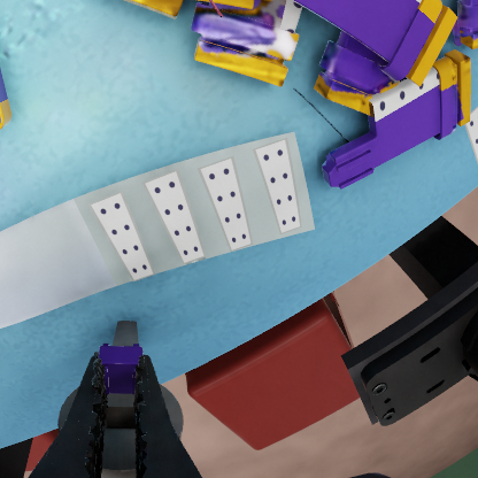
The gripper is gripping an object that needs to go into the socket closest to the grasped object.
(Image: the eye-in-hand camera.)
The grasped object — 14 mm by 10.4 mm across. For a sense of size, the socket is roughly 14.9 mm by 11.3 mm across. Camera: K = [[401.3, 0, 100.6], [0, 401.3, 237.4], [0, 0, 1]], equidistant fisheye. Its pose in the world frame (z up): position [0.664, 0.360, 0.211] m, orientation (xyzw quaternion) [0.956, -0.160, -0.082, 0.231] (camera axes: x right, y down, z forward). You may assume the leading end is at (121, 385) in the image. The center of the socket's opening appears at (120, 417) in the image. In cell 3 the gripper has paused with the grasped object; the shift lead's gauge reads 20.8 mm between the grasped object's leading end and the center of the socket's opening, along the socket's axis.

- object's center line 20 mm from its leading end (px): (120, 360)
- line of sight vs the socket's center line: 36°
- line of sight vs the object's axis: 25°
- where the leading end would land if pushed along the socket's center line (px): (121, 418)
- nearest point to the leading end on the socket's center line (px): (119, 384)
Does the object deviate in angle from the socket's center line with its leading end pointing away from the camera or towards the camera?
away
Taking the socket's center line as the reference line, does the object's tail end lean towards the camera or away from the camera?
towards
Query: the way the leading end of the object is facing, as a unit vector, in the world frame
[-0.31, -0.91, -0.27]
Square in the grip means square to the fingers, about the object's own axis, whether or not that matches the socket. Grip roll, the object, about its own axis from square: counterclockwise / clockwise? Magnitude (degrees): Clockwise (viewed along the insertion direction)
clockwise, 1°
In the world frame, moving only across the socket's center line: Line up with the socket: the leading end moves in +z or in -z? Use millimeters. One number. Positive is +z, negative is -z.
-1
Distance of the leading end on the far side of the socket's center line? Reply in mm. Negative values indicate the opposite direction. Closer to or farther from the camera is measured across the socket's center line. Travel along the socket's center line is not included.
-1
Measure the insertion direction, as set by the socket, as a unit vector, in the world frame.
[-0.30, -0.95, 0.00]
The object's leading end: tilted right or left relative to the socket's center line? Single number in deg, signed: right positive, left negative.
0
